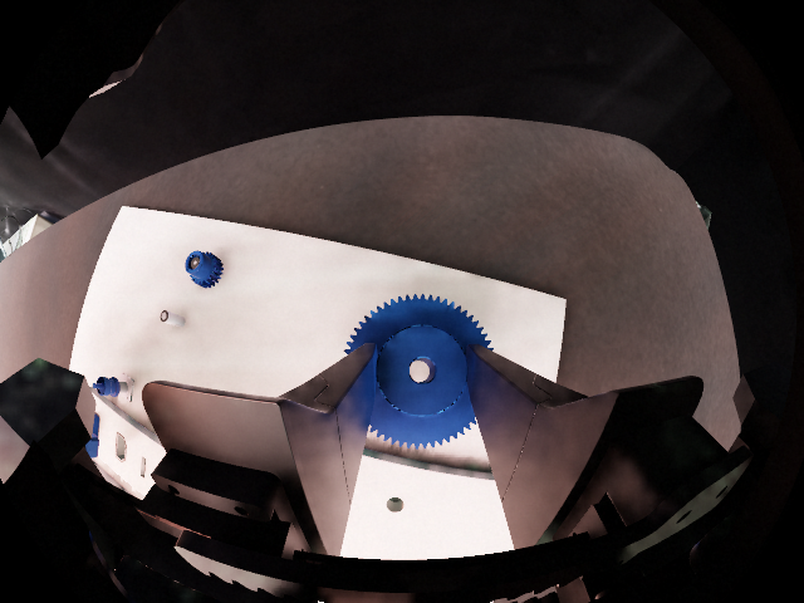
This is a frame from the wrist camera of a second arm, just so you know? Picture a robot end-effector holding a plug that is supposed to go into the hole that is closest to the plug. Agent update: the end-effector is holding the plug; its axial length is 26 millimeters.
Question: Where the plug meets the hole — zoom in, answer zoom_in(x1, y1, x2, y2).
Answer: zoom_in(40, 390, 170, 520)
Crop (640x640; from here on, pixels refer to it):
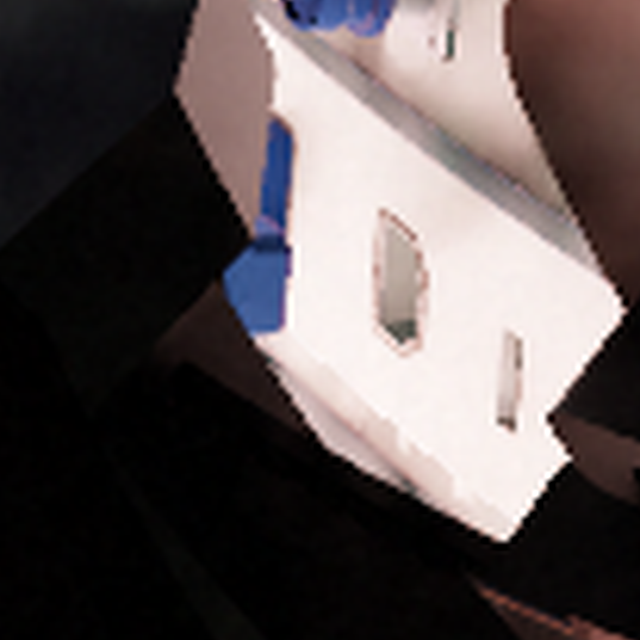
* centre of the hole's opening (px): (399, 289)
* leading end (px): (274, 279)
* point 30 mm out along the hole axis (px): (251, 310)
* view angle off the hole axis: 54°
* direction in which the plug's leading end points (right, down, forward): [-0.06, 0.33, 0.94]
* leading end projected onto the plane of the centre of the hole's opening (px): (375, 266)

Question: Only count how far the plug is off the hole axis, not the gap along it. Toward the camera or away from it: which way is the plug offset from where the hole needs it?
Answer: Away

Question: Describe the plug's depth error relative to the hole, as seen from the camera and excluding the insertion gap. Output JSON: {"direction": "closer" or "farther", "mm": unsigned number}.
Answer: {"direction": "farther", "mm": 5.0}
